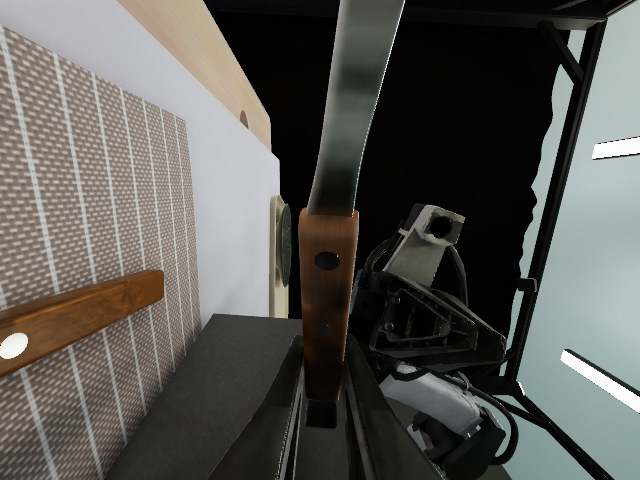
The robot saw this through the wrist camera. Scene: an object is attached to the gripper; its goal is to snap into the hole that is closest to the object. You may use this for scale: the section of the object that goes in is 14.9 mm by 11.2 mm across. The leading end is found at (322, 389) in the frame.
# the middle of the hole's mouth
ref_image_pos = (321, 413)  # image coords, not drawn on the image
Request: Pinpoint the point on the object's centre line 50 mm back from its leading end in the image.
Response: (326, 331)

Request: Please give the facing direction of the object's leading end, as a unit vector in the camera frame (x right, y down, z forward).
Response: [-0.02, 0.78, 0.62]

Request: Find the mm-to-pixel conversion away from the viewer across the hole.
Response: 2.2

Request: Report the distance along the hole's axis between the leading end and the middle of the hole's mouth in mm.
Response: 18.9 mm

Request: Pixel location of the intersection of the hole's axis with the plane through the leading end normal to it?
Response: (322, 390)

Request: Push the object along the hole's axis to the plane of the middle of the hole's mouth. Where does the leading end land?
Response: (321, 412)

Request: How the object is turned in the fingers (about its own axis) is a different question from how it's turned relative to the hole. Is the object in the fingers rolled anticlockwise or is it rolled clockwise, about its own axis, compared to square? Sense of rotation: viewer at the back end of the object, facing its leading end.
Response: Clockwise

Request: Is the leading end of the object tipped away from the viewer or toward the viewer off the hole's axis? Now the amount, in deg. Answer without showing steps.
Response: Away, 12 degrees

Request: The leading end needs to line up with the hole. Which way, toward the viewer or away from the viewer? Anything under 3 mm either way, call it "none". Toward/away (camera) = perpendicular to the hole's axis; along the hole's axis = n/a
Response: none
